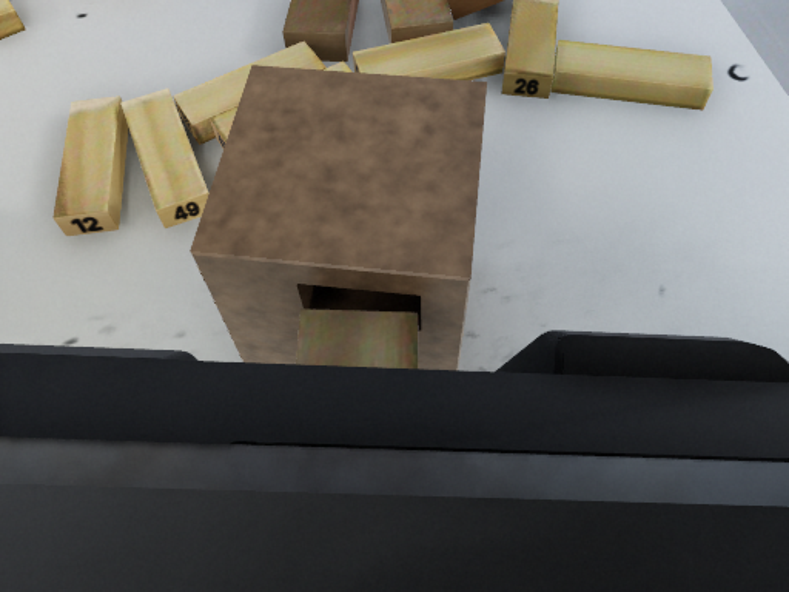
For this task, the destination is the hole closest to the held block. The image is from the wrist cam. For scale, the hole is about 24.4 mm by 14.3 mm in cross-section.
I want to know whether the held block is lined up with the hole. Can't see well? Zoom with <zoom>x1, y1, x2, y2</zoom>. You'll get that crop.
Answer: <zoom>280, 230, 490, 440</zoom>
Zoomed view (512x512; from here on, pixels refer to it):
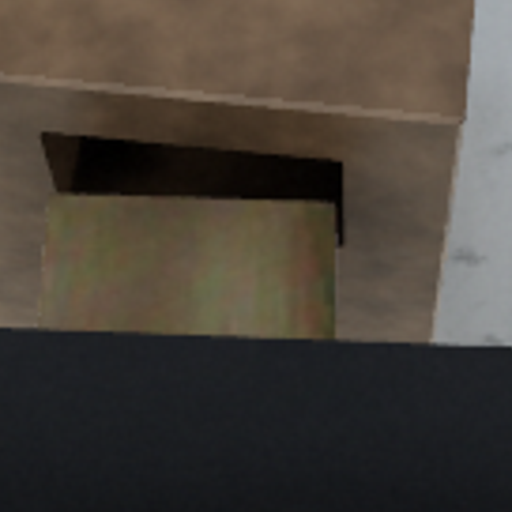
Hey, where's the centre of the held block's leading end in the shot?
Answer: (193, 228)
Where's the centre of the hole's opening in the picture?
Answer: (196, 191)
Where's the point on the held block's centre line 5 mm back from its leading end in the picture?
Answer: (191, 286)
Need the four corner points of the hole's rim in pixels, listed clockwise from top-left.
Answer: (38, 131), (345, 161), (343, 247), (62, 219)
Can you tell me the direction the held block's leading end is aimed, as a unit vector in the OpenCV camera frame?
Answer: [0.01, -0.89, 0.45]
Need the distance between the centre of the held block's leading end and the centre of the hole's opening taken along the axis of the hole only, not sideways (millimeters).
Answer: 4
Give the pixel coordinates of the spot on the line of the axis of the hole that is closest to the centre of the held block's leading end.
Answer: (190, 229)
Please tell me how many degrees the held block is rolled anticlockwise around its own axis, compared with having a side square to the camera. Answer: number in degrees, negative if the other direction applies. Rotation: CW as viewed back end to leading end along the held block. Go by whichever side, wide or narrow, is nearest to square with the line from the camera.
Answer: 1
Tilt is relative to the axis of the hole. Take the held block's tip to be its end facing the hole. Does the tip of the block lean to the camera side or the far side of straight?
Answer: It leans to the camera side, by 3°.
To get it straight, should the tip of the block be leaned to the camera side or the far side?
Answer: Lean it 3° to the far side.
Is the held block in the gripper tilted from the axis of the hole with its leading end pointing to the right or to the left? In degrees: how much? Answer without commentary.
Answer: 7 degrees left
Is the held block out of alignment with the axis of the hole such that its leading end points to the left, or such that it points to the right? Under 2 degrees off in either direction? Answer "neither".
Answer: left
